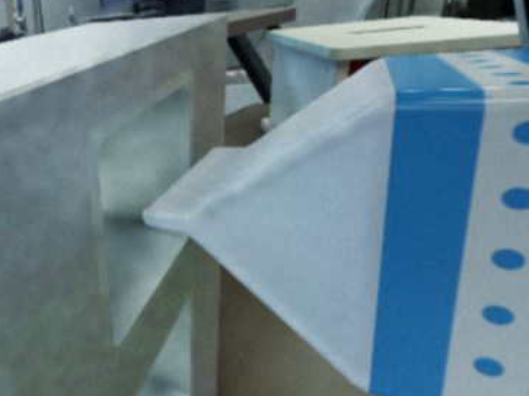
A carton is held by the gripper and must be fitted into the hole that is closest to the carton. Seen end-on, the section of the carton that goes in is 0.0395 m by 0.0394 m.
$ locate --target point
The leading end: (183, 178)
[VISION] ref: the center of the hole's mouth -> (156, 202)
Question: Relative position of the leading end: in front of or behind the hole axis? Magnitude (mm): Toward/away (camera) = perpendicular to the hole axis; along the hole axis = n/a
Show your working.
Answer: Leading end at (183, 178), hole at (156, 202)
Gap along the axis ≈ 4.3 mm
Pushed straight in, it lands at (162, 175)
Its miss has a component of 1.7 px away from the viewer
Scale that way ≈ 1.76 px/mm
Offset = 1.7 / 1.76 = 1.0 mm
Answer: behind, 1.0 mm

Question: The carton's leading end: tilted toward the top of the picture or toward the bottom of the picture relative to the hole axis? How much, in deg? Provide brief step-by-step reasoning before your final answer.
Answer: Leading end at (183, 178)
30 mm back along its center line: (375, 200)
If it were straight, that would be at (373, 211)
The difference has a component of 10.9 px toward the top of the picture
At about 6.47 px/mm, that's 10.9 / 6.47 = 1.7 mm
Its back end leans asin(1.7 / 30) = 3° that way, so its leading end points toward the bottom of the picture
Answer: down, 3°

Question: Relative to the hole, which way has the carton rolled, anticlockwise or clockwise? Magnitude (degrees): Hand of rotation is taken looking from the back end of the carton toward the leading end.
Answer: clockwise, 5°

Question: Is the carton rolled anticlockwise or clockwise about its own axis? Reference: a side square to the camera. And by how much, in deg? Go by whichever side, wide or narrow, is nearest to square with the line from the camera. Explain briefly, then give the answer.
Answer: Across its leading end, its midline runs from (182, 171) to (183, 186)
Square to the camera, that would run from (184, 171) to (182, 186)
So it's rolled about 22° anticlockwise
Answer: anticlockwise, 22°

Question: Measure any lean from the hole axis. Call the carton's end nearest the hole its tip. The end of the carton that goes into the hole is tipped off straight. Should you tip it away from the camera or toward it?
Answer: toward
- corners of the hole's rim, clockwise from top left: (95, 144), (189, 80), (190, 235), (115, 352)
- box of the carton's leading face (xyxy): [140, 145, 212, 226]
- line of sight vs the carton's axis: 70°
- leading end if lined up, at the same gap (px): (177, 206)
